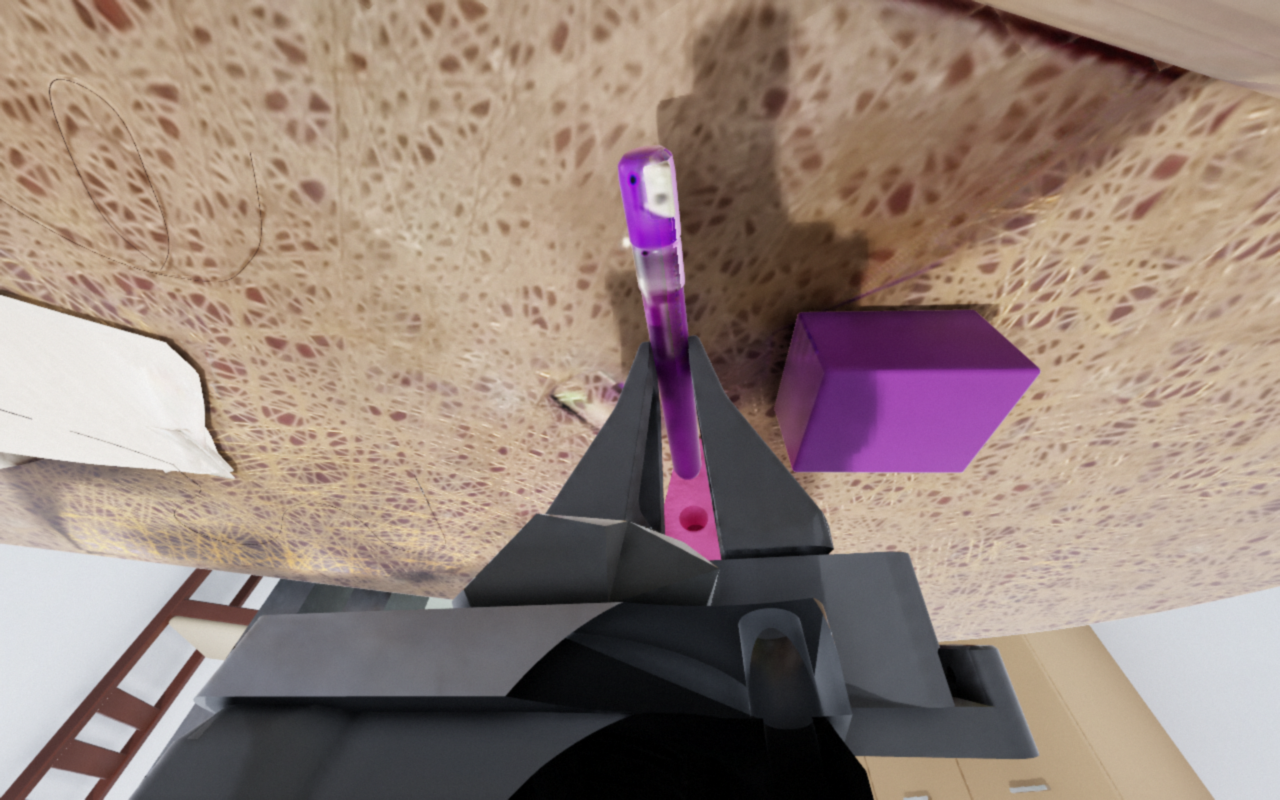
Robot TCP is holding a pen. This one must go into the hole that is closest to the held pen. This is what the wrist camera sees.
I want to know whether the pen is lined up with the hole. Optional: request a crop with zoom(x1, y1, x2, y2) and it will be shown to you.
zoom(580, 410, 800, 630)
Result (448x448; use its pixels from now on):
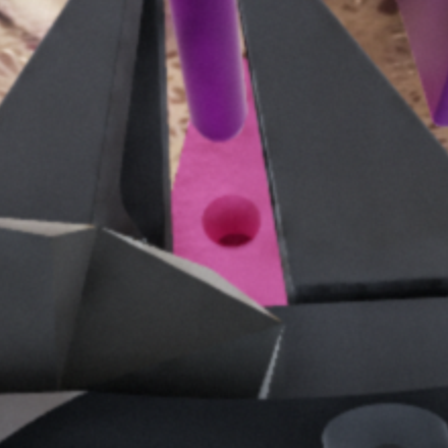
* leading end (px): (219, 122)
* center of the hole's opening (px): (231, 220)
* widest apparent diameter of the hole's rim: 59 px
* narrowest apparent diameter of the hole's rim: 52 px
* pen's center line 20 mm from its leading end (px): (212, 68)
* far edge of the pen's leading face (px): (216, 101)
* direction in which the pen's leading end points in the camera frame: [0.16, 0.70, 0.70]
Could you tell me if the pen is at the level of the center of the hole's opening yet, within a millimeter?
no
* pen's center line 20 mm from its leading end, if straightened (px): (211, 64)
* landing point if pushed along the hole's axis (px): (229, 197)
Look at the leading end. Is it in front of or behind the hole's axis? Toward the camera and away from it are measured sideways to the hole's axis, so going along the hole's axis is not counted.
behind
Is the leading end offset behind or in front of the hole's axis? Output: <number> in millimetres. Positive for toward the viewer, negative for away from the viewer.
-7
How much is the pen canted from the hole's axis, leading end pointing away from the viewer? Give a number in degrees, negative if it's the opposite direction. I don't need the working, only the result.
3
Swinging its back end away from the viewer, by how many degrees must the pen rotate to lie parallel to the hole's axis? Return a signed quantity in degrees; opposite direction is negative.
3
